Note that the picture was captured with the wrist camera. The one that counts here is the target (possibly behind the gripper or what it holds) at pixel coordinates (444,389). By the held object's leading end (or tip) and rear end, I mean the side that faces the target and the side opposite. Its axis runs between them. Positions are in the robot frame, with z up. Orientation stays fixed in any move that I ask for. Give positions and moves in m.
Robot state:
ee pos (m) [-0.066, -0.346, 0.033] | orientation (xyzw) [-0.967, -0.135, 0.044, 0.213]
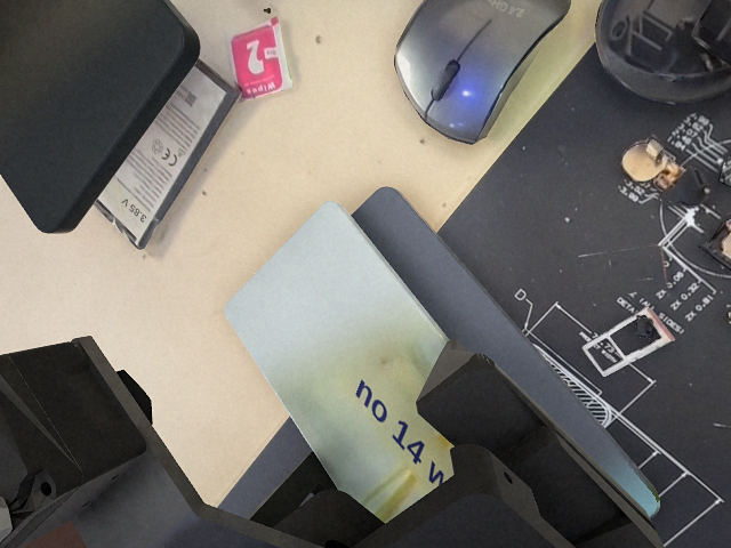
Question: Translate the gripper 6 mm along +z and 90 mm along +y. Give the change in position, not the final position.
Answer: [0.000, 0.090, 0.006]
